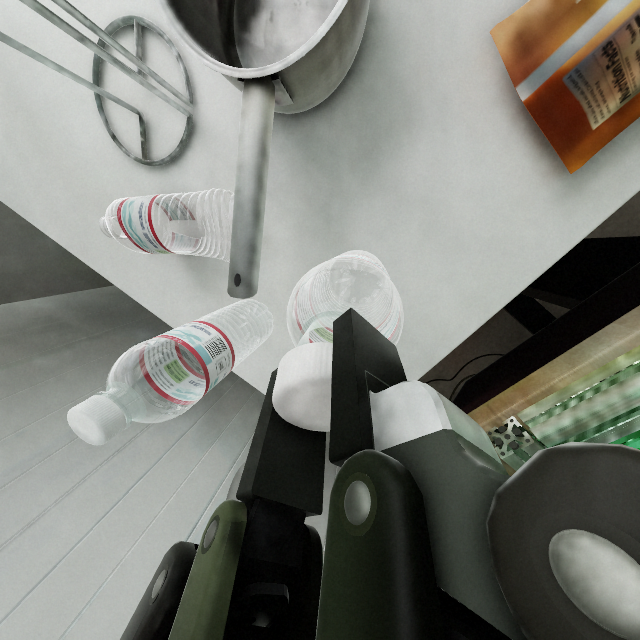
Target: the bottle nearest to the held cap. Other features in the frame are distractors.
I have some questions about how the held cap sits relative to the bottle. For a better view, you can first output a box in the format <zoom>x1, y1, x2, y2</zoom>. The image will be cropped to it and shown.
<zoom>250, 300, 420, 470</zoom>
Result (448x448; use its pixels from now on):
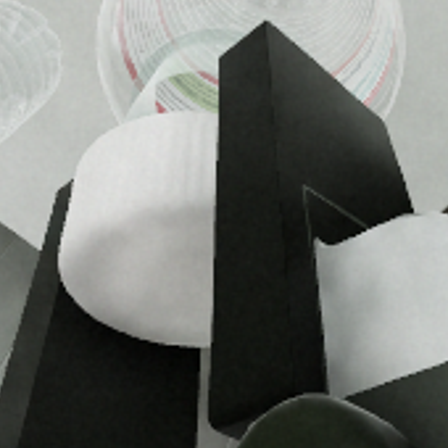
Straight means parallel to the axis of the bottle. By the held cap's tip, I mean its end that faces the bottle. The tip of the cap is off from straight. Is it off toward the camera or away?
toward
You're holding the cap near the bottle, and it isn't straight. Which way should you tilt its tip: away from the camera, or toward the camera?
away
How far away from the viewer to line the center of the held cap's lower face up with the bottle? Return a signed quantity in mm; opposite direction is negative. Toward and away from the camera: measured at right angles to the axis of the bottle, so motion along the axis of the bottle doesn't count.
1
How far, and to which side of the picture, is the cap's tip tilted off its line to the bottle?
14° to the left
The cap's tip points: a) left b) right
a
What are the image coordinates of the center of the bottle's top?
(218, 118)
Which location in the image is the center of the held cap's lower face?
(192, 197)
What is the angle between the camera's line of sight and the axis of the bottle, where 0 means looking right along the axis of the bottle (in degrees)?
27 degrees
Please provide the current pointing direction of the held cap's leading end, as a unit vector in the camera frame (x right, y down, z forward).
[0.05, -0.61, 0.79]
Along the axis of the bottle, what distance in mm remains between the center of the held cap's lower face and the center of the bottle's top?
22 mm
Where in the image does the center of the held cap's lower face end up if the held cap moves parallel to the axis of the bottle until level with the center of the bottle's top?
(222, 116)
